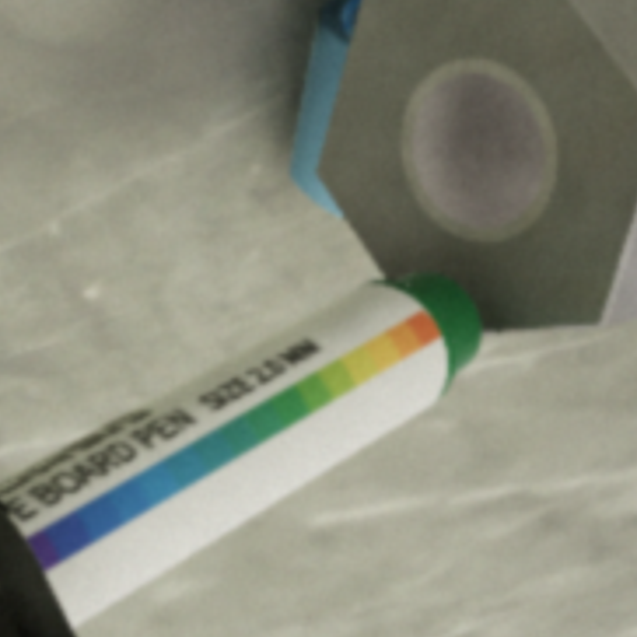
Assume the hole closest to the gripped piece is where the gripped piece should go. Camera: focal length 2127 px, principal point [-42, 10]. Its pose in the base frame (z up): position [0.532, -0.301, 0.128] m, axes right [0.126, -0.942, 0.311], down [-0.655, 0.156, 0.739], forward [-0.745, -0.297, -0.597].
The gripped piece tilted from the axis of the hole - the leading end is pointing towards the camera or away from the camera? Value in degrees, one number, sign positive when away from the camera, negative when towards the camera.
2

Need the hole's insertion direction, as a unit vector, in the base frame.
[-0.36, -0.91, -0.21]

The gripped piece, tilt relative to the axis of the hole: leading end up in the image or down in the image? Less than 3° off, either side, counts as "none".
Up

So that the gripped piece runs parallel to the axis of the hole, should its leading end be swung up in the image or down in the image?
Down

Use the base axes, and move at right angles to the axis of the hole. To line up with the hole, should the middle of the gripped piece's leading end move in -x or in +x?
+x

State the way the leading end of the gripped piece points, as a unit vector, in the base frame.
[-0.31, -0.88, -0.36]

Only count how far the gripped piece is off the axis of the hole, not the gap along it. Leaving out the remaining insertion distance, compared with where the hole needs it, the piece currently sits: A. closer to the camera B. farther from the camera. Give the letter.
B

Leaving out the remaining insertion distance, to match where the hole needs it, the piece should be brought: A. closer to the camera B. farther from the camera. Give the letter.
A
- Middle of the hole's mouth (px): [476, 150]
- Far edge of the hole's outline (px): [415, 165]
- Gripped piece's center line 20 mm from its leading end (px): [300, 400]
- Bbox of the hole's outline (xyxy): [412, 72, 544, 227]
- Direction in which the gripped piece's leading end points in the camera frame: [0.68, -0.20, 0.70]
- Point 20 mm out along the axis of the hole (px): [323, 176]
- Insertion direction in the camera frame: [0.75, -0.06, 0.66]
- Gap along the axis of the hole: 1.9 mm
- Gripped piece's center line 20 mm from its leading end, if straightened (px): [281, 360]
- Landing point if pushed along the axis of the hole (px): [450, 317]
